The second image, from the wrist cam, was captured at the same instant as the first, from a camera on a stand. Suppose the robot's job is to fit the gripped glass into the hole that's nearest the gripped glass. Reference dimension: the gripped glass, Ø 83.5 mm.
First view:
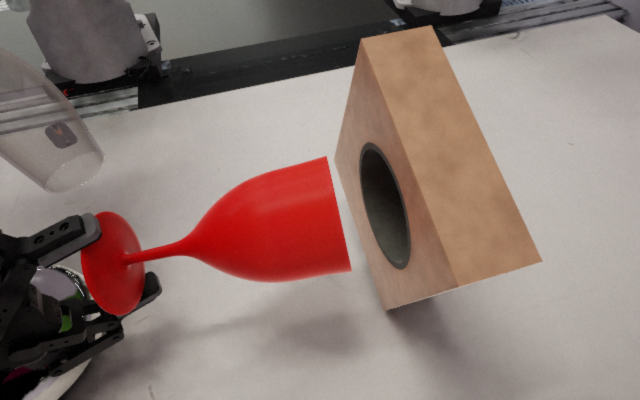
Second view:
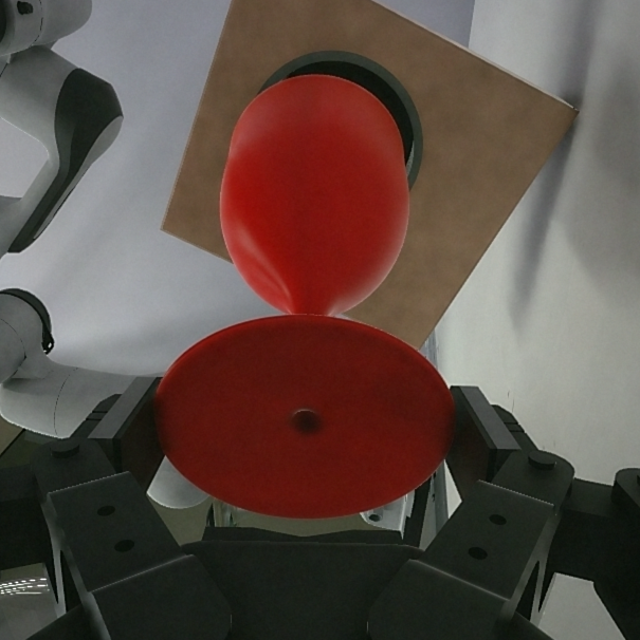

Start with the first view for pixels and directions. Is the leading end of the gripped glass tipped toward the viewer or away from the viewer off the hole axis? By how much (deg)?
11 degrees toward
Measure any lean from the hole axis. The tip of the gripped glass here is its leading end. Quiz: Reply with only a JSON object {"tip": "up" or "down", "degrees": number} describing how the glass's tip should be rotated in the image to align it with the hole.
{"tip": "up", "degrees": 2}
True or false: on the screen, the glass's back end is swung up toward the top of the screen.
True
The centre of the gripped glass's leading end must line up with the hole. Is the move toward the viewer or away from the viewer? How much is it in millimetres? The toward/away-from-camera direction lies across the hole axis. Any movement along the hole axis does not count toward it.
3 mm away
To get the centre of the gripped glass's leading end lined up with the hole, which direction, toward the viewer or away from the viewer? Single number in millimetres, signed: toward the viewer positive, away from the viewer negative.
-3
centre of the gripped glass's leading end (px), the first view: [339, 213]
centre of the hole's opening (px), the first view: [381, 206]
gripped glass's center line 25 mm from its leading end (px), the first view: [305, 220]
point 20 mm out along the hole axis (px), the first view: [355, 213]
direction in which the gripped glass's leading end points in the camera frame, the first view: [0.98, -0.22, -0.04]
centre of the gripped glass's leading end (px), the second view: [316, 165]
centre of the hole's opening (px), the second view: [332, 149]
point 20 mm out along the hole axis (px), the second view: [327, 158]
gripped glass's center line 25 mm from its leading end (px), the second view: [315, 188]
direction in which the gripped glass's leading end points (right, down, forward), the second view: [0.00, -0.63, 0.78]
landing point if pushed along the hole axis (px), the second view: [325, 149]
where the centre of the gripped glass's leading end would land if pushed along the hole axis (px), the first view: [381, 202]
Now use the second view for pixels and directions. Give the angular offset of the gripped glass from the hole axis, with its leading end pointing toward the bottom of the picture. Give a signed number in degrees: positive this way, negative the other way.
-9
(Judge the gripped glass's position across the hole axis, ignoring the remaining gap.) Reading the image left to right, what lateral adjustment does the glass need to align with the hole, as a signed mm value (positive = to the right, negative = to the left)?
+4 mm
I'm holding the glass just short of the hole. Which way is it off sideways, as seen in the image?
Left.
